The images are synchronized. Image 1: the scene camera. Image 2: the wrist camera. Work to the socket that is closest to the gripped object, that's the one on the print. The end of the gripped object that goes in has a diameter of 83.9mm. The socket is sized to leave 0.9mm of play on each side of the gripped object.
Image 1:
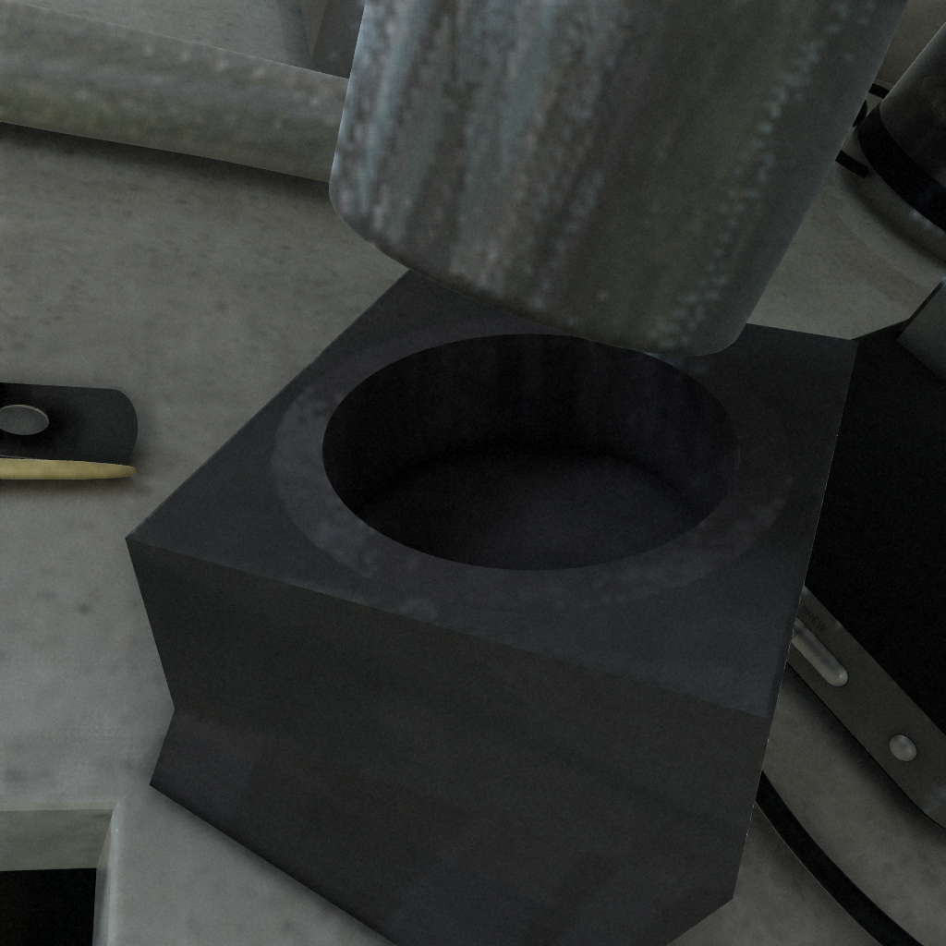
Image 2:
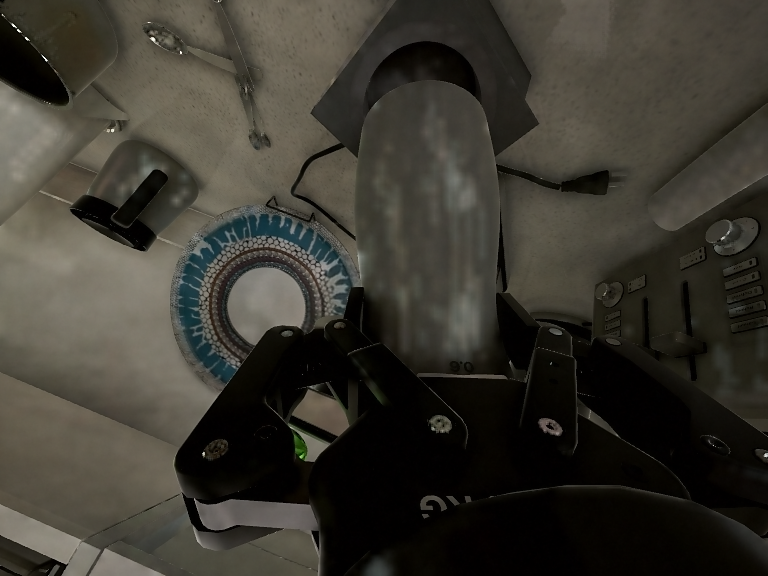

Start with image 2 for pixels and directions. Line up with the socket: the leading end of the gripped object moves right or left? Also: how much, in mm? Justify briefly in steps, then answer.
Leading end at (422, 135), socket at (421, 114)
Gap along the axis ≈ 36.4 mm
Pushed straight in, it lands at (421, 115)
Its miss has a component of 0.8 px right
Scale that way ≈ 1.38 px/mm
Offset = 0.8 / 1.38 = 0.6 mm
Answer: Left, 0.6 mm

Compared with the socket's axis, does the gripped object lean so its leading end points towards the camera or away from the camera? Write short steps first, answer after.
If it were straight, the gripped object would be seen about 22° from end-on
It's seen about 45° from end-on
Its tail end leans 45 - 22 = 23° away from the camera, so its leading end points towards the camera
Answer: Towards
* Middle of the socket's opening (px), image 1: (529, 432)
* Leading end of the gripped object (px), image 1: (530, 270)
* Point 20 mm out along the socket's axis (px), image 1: (529, 348)
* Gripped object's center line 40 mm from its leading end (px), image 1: (610, 52)
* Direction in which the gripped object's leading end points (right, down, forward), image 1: [-0.32, 0.86, 0.40]
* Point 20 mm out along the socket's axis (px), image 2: (421, 125)
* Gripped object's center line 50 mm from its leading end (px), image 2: (424, 200)
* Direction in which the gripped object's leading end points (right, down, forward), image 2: [0.02, -0.94, 0.33]
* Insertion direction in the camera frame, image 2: [0.07, -0.74, 0.67]
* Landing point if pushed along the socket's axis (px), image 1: (529, 431)

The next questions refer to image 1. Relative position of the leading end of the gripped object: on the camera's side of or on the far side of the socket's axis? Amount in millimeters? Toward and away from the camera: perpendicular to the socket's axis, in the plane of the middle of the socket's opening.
Far side, 0.7 mm

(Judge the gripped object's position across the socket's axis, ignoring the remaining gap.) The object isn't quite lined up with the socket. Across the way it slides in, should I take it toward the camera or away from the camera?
toward
